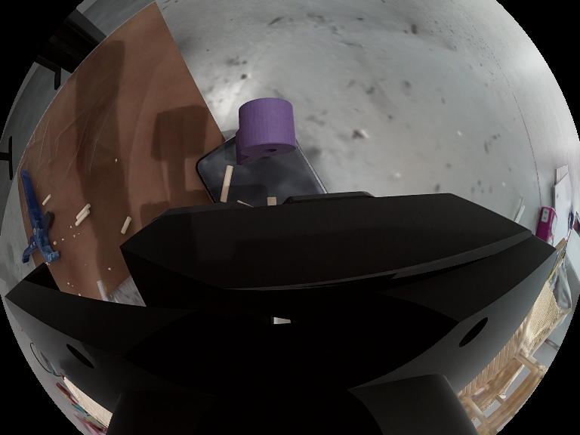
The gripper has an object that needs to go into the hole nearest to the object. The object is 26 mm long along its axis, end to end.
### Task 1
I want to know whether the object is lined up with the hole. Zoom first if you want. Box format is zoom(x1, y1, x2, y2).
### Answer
zoom(220, 120, 320, 220)
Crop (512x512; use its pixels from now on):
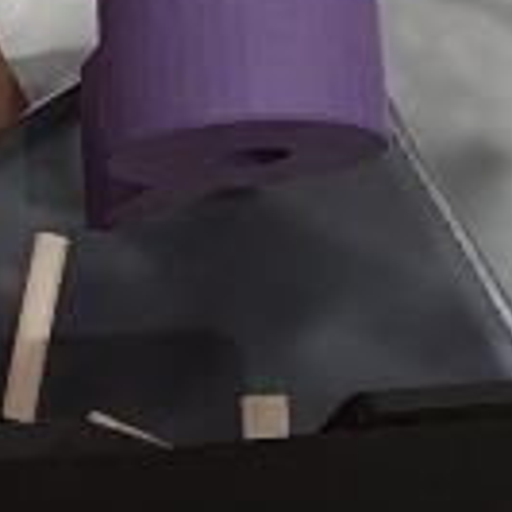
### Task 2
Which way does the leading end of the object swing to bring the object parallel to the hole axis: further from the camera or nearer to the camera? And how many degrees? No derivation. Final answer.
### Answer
0°
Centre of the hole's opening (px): (247, 157)
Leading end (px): (263, 395)
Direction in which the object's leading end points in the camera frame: [-0.08, -0.99, -0.10]
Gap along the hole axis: 26.1 mm
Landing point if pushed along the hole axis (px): (245, 154)
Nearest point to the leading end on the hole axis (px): (265, 395)
